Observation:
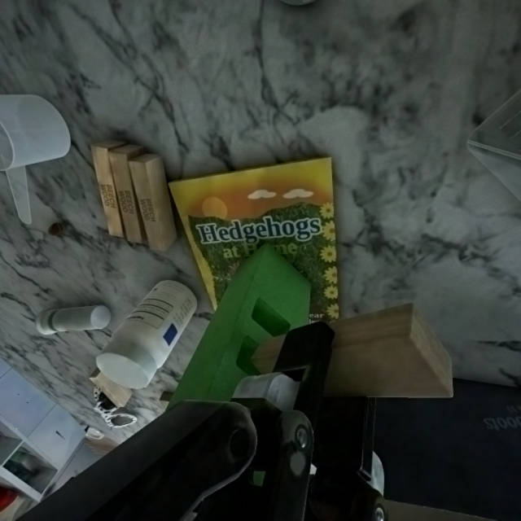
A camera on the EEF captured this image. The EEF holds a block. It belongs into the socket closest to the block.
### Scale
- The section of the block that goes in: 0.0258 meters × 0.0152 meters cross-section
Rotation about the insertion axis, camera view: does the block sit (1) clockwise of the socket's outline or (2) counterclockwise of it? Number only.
1
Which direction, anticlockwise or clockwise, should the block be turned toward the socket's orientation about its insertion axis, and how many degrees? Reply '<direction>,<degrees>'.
anticlockwise,12
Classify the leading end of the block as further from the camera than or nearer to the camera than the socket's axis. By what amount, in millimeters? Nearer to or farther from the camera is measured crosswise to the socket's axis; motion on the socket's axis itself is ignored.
Nearer, 1.0 mm
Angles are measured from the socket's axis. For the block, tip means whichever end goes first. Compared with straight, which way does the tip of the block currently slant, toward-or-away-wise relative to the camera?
Away from the camera
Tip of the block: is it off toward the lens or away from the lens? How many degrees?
Away from the lens, 9°
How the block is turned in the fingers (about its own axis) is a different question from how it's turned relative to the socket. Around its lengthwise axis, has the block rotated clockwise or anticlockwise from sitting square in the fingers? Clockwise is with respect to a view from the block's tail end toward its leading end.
Clockwise
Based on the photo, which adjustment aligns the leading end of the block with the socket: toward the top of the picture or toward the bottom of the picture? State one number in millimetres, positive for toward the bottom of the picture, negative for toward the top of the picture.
-3.0
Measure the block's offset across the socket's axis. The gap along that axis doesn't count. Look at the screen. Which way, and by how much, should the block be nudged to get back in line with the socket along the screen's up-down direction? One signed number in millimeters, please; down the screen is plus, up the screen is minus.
-3.0 mm
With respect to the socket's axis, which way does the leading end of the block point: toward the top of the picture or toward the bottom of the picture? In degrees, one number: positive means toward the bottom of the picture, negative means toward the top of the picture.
-10
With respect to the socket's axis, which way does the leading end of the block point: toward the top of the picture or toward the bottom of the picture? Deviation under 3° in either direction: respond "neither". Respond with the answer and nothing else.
Up
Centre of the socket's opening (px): [261, 365]
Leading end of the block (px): [271, 367]
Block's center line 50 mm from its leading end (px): [356, 354]
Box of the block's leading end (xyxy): [248, 338, 291, 397]
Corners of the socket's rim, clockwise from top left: [245, 333], [284, 364], [279, 399], [234, 365]
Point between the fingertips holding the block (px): [330, 350]
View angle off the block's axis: 41°
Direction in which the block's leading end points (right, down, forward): [-0.63, 0.38, 0.68]
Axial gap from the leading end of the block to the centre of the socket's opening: 6.0 mm
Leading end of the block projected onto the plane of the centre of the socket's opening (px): [263, 371]
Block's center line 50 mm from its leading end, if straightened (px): [354, 327]
